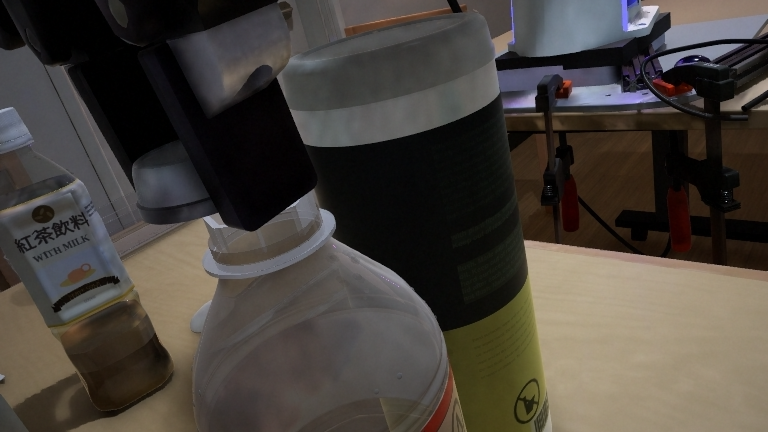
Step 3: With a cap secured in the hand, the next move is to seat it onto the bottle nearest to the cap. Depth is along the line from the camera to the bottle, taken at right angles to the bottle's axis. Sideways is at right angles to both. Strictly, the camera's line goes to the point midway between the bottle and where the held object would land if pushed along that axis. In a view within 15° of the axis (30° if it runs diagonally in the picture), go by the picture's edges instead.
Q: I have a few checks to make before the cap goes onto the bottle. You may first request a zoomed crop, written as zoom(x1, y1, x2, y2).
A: zoom(100, 90, 390, 380)
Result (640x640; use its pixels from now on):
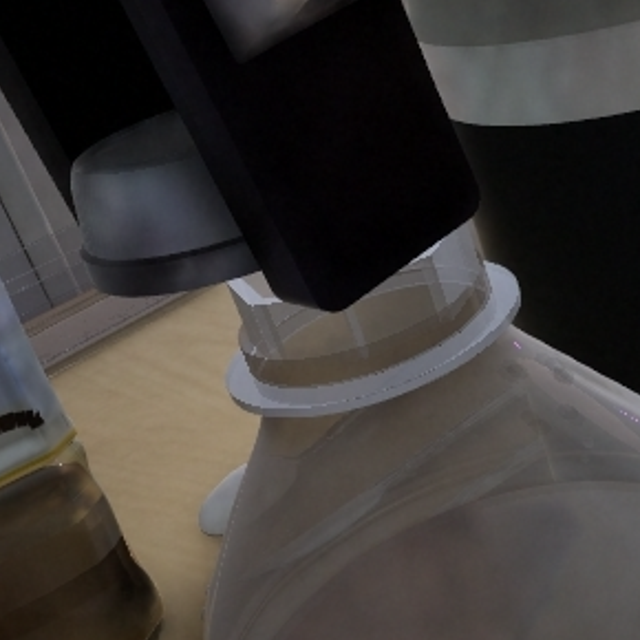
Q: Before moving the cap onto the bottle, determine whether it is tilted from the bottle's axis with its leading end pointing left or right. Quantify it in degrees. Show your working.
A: Leading end at (243, 231)
10 mm back along its center line: (207, 138)
If it were straight, that would be at (206, 139)
The difference has a component of 1.7 px right
At about 10.57 px/mm, that's 1.7 / 10.57 = 0.2 mm
Its rear end leans asin(0.2 / 10) = 1° that way, so its leading end points left
=> left, 1 degree
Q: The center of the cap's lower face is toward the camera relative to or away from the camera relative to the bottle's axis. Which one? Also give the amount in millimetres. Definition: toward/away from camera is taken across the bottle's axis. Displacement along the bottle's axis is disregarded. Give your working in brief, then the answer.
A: Leading end at (243, 231), bottle at (346, 247)
Gap along the axis ≈ 3.9 mm
Pushed straight on, it lands at (257, 265)
Its miss has a component of 12.9 px away from the camera
Scale that way ≈ 3.0 px/mm
Offset = 12.9 / 3.0 = 4.3 mm
=> away, 4.3 mm
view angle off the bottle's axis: 72 degrees
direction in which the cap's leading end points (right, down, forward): [0.22, 0.89, 0.39]
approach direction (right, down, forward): [0.24, 0.89, 0.40]
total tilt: 1 degree
